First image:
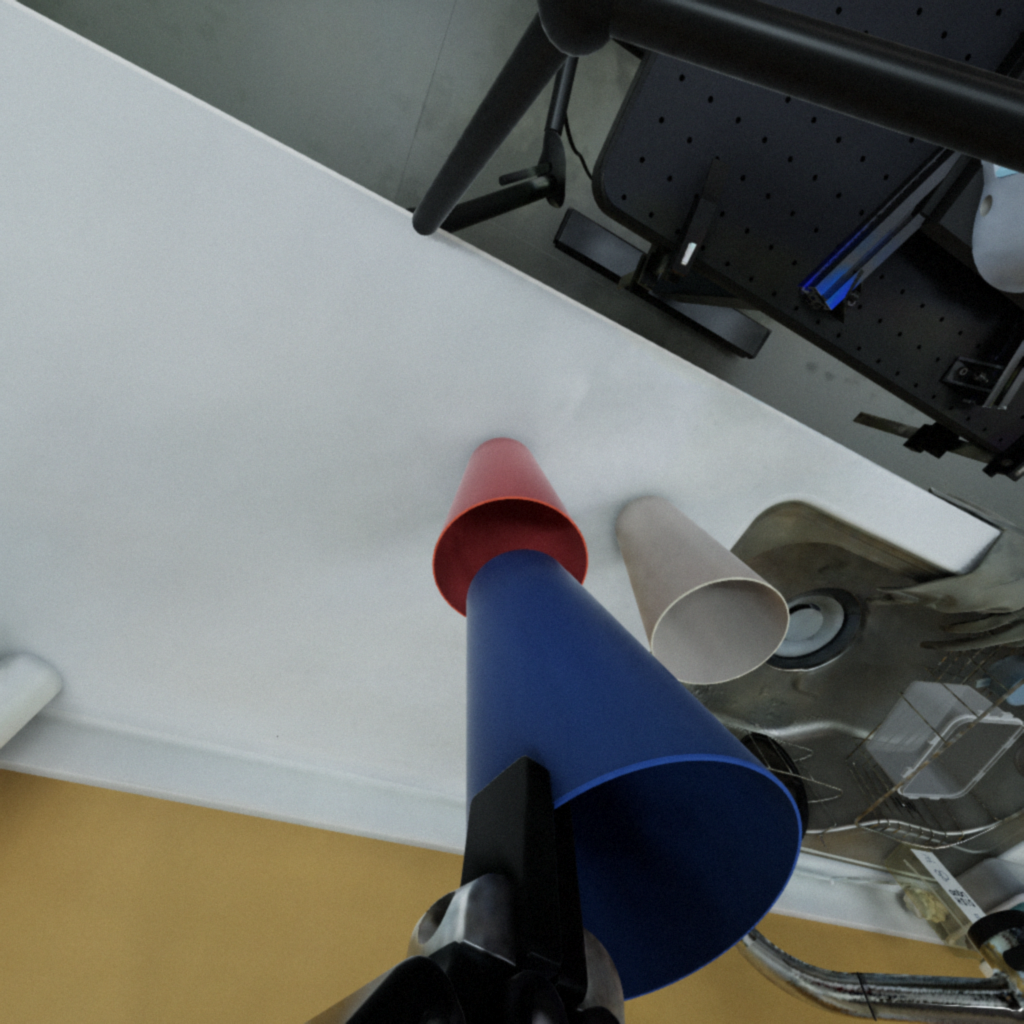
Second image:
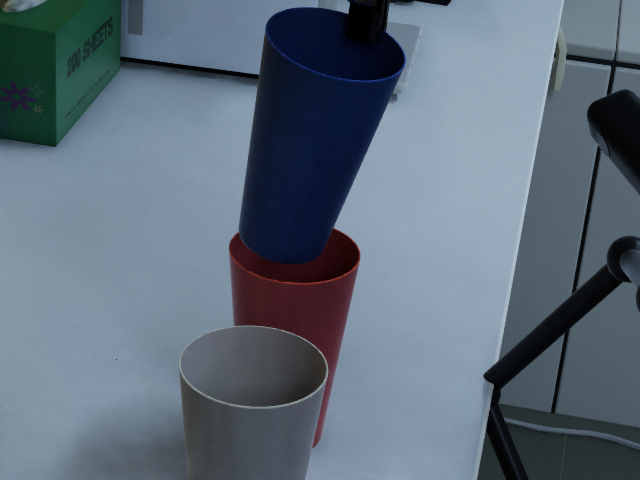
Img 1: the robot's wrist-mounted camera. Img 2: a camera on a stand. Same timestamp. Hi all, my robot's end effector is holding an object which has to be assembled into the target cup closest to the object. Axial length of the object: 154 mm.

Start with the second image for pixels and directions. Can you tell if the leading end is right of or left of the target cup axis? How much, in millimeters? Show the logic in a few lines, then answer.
Leading end at (280, 239), target cup at (294, 250)
Gap along the axis ≈ 11.9 mm
Pushed straight in, it lands at (279, 254)
Its miss has a component of 14.8 px left
Scale that way ≈ 1.46 px/mm
Offset = 14.8 / 1.46 = 10.1 mm
Answer: 10.1 mm left
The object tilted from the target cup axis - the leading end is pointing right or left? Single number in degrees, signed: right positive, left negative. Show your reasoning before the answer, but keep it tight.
Leading end at (280, 239)
50 mm back along its center line: (297, 179)
If it were straight, that would be at (285, 173)
The difference has a component of 12.5 px right
At about 1.51 px/mm, that's 12.5 / 1.51 = 8.3 mm
Its rear end leans asin(8.3 / 50) = 10° that way, so its leading end points left
Answer: -10
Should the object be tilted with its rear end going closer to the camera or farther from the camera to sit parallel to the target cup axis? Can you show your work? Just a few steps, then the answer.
If it were straight, the object would be seen about 61° from end-on
It's seen about 56° from end-on
Its rear end leans 61 - 56 = 5° closer to the camera, so its leading end points farther from the camera
Answer: farther
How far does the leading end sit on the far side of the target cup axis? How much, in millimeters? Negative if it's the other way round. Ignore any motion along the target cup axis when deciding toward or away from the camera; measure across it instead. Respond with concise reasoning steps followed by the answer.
The second image: leading end at (280, 239), target cup at (294, 250)
The first image: leading end at (518, 595), target cup at (510, 567)
Let g be the gap along the axis, d the offset away from the second image's camera, and s the offset to the right in the second image
s ≈ -10.2 mm
In the second image it looks 7.2 mm out along the axis: 0.88 g + 0.48 d = 7.2
In the first image it looks 2.9 mm across the axis (right is positive): -0.94 d + 0.33 s = 2.9
Solving: g = 11.8 mm, d = -6.7 mm
Answer: -6.7
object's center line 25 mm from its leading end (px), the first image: (528, 619)
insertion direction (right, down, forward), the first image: [-0.05, -0.46, 0.89]
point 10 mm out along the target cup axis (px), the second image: (295, 238)
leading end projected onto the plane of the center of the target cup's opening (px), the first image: (517, 583)
